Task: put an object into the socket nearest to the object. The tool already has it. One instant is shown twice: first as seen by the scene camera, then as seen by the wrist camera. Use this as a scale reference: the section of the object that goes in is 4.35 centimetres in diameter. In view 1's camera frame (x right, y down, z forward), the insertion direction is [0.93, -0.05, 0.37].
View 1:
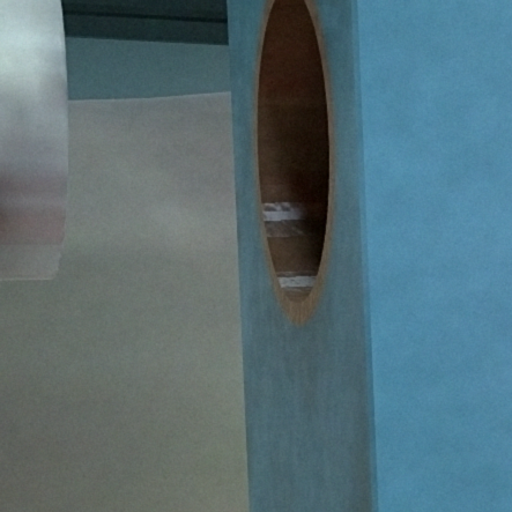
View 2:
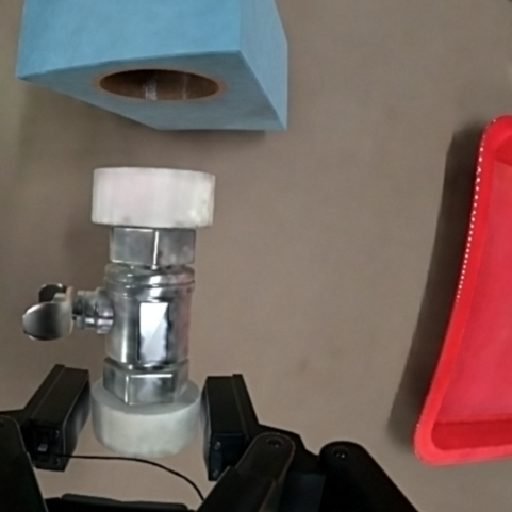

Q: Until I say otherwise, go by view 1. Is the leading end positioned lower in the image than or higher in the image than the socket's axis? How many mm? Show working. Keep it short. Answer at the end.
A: Leading end at (50, 119), socket at (290, 146)
Gap along the axis ≈ 33.2 mm
Pushed straight in, it lands at (291, 117)
Its miss has a component of 28.5 px toward the top of the picture
Scale that way ≈ 7.04 px/mm
Offset = 28.5 / 7.04 = 4.0 mm
Answer: higher, 4.0 mm

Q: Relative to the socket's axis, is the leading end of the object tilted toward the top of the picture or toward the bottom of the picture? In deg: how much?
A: down, 1 degree
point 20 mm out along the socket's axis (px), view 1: (149, 148)
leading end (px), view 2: (154, 172)
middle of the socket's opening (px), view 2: (159, 86)
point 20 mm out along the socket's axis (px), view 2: (156, 138)
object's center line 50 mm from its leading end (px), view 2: (148, 308)
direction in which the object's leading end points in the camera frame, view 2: [0.05, -0.99, -0.14]
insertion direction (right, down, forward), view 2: [0.04, -0.99, -0.16]
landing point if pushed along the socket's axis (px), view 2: (158, 83)
